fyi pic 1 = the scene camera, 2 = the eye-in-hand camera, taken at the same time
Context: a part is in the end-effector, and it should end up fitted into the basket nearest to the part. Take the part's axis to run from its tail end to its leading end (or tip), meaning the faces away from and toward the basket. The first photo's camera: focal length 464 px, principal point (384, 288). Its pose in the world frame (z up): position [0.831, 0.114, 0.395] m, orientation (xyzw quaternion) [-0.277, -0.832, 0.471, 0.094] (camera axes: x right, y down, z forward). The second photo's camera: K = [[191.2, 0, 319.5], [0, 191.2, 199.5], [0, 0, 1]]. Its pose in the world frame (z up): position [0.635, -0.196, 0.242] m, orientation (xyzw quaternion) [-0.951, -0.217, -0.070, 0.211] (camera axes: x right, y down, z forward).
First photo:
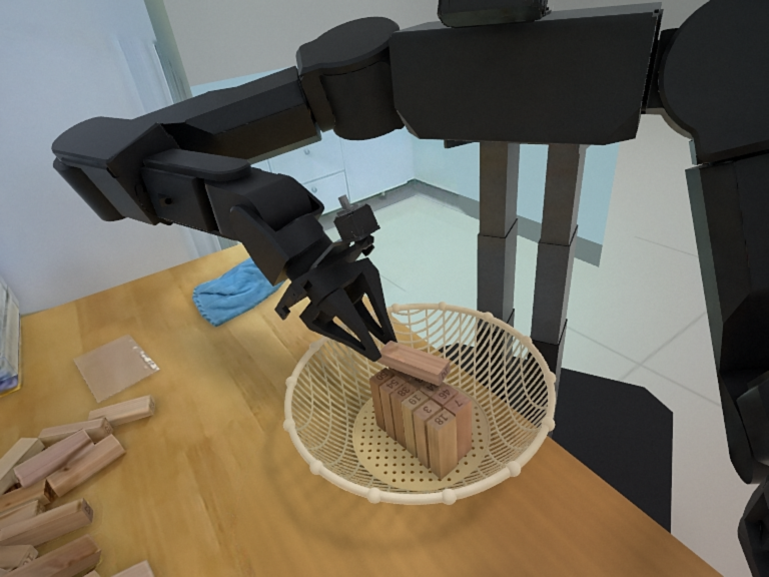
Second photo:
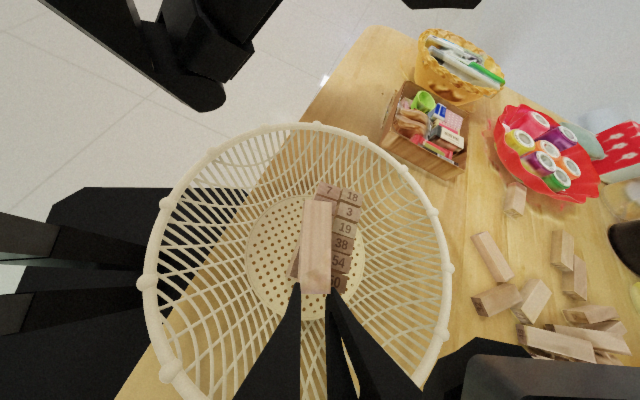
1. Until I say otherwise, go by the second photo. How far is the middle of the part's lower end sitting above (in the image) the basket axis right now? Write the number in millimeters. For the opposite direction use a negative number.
-7
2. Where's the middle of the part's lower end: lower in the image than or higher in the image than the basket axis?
Lower
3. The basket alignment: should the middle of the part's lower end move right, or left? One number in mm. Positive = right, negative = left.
9
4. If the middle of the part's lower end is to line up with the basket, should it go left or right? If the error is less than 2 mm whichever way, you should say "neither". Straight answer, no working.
Right
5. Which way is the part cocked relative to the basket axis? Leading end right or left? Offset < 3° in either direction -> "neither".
neither
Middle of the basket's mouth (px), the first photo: (415, 377)
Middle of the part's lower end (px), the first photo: (414, 367)
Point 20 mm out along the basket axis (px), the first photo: (414, 361)
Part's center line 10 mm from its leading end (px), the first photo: (413, 359)
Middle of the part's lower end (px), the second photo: (313, 245)
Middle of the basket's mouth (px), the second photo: (323, 238)
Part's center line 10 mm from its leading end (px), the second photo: (316, 244)
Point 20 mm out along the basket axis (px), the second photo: (329, 233)
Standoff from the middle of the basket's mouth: 3 mm
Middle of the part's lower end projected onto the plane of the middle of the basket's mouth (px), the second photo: (312, 246)
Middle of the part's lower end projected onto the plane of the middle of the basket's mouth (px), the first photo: (414, 369)
